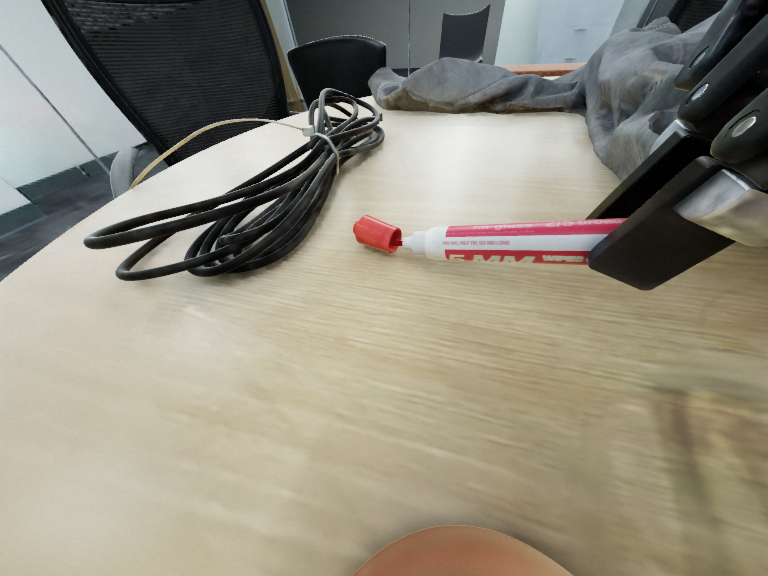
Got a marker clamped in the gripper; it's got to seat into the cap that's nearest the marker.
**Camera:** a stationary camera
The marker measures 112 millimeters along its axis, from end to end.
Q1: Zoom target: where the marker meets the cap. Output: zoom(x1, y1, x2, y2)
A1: zoom(350, 200, 450, 300)
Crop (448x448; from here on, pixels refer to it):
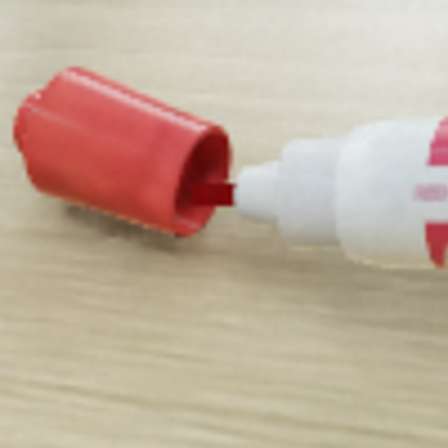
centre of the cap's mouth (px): (202, 183)
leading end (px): (195, 195)
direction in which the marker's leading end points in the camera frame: [-0.87, -0.09, 0.49]
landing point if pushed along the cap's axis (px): (171, 186)
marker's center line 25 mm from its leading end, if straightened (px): (378, 262)

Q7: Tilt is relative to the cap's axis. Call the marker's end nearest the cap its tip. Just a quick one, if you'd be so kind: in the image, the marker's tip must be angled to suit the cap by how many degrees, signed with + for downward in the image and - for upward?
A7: -18°

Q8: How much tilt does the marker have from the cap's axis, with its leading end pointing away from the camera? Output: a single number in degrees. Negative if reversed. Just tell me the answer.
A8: 2

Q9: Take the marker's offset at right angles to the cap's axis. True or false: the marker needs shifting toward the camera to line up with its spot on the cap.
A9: False

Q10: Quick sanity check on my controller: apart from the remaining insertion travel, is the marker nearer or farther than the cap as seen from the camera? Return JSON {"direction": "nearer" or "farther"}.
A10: {"direction": "nearer"}
